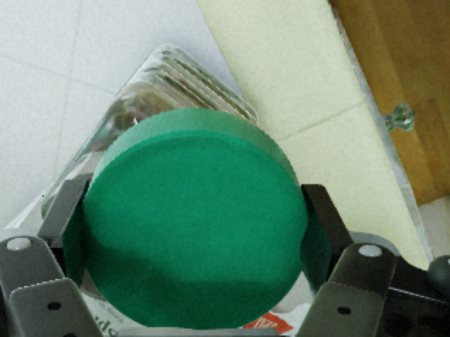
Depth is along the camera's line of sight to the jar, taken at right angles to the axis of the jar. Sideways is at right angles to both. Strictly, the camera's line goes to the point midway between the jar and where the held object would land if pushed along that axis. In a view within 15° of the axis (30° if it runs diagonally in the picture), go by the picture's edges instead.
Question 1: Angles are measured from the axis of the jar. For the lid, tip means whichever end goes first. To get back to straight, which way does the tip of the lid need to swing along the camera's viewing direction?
Toward the camera
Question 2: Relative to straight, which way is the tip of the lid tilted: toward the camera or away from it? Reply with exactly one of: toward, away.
away
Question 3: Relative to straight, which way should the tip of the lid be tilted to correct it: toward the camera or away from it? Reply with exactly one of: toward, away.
toward
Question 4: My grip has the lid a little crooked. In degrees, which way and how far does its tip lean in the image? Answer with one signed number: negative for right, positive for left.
6°
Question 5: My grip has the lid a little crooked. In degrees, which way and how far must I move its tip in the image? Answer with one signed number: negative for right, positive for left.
-6°
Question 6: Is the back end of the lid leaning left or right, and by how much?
Right, 6°
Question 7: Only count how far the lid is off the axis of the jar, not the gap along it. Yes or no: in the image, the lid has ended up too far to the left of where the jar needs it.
No
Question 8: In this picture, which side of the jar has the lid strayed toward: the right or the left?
It has strayed toward the right.
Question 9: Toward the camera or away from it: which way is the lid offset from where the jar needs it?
Toward
